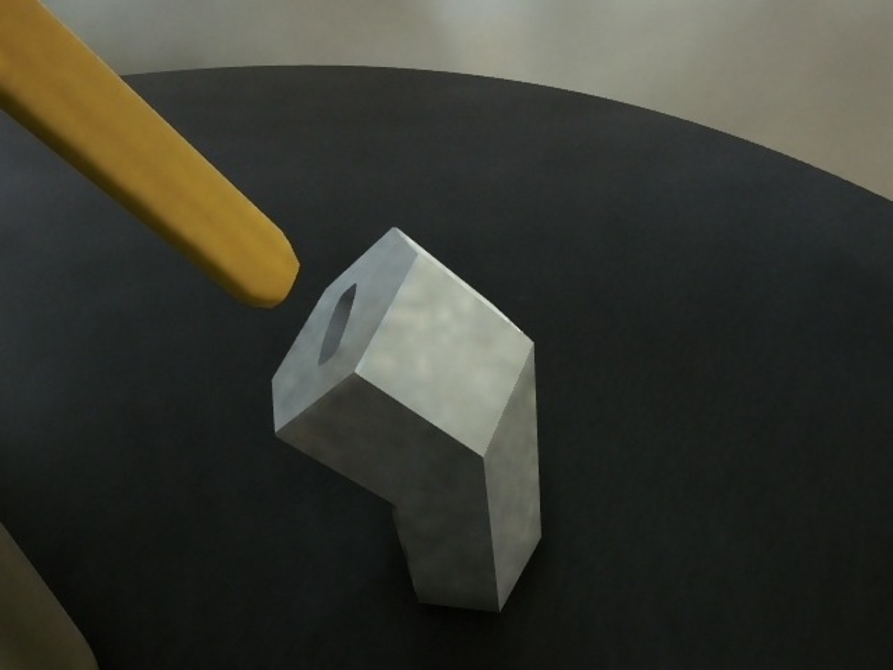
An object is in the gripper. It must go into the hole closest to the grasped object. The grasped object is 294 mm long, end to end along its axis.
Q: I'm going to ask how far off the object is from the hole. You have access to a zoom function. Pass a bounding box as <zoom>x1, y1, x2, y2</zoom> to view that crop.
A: <zoom>0, 0, 490, 490</zoom>
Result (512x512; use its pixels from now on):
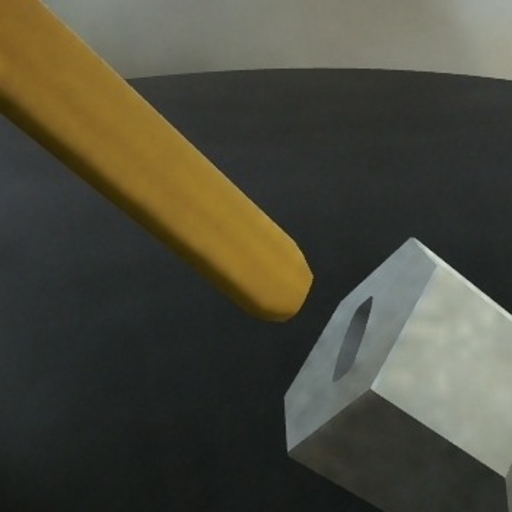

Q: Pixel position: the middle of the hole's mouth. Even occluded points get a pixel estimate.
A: (353, 337)

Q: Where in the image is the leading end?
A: (298, 297)

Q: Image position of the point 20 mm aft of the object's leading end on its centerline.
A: (209, 222)

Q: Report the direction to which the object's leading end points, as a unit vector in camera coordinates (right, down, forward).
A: [0.63, 0.60, 0.50]

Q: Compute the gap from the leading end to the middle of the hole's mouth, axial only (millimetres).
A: 13

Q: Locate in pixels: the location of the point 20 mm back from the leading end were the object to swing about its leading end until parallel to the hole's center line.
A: (200, 230)

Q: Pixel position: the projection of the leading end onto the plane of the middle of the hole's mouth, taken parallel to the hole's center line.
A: (354, 336)

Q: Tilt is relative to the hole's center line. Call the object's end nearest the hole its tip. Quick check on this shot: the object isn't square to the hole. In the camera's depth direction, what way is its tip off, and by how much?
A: Away from the camera, 6°

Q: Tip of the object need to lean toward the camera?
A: Yes

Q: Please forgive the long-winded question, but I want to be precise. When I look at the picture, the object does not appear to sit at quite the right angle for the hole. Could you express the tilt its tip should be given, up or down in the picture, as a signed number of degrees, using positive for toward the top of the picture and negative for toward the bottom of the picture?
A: +5°
